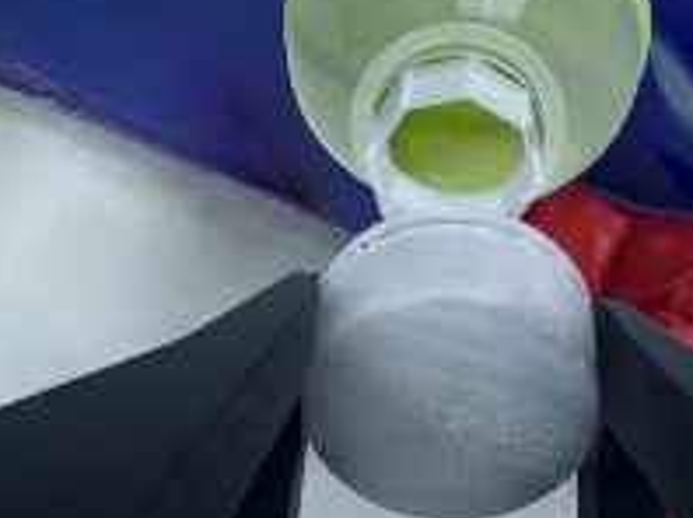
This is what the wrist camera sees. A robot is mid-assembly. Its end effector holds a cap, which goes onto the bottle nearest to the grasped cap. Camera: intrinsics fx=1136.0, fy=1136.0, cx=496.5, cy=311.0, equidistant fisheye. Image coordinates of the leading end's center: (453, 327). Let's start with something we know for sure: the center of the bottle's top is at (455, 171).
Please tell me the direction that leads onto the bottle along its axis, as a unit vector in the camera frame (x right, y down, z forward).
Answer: [-0.01, -0.56, 0.83]

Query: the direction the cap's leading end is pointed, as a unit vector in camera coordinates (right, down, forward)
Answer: [0.00, -0.56, 0.83]

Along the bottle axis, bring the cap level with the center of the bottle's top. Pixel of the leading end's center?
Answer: (459, 185)

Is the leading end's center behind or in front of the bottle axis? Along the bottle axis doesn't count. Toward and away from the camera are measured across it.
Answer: Behind

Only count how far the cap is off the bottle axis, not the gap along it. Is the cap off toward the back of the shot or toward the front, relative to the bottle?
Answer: Toward the back

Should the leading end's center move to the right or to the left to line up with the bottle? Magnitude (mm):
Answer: Left, 0.6 mm
